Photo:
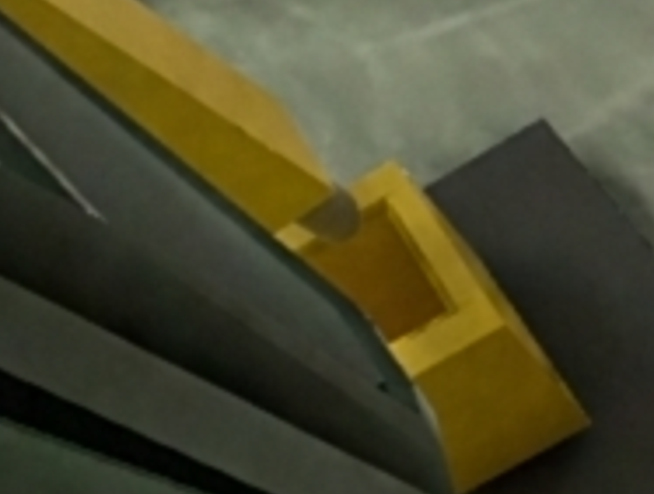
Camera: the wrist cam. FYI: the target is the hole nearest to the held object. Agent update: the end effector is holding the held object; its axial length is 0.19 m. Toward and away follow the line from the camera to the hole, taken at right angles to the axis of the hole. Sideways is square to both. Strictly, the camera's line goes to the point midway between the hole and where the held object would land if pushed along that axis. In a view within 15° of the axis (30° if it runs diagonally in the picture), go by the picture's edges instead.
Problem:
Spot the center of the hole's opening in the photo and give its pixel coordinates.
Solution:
(367, 281)
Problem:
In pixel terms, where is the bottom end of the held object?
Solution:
(342, 219)
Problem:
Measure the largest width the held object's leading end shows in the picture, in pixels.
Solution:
52
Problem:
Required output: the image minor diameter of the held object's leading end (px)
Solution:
45
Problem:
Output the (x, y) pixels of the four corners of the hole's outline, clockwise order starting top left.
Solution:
(288, 257), (384, 199), (454, 308), (348, 370)
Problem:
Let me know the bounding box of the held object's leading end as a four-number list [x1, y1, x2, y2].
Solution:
[319, 194, 365, 245]
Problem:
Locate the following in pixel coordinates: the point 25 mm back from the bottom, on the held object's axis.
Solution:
(257, 166)
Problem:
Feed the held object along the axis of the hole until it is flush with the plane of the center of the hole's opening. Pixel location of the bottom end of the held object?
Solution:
(350, 228)
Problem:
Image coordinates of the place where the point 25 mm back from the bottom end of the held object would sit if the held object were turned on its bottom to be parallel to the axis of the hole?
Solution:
(261, 131)
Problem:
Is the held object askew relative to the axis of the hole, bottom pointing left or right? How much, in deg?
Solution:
9° right
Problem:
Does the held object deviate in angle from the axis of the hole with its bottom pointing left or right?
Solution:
right
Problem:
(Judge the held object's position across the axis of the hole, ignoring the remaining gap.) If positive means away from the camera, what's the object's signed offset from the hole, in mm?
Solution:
+6.8 mm
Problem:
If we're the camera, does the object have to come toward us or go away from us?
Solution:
toward us
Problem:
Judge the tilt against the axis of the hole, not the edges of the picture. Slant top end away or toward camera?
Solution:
away
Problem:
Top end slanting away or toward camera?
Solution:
toward
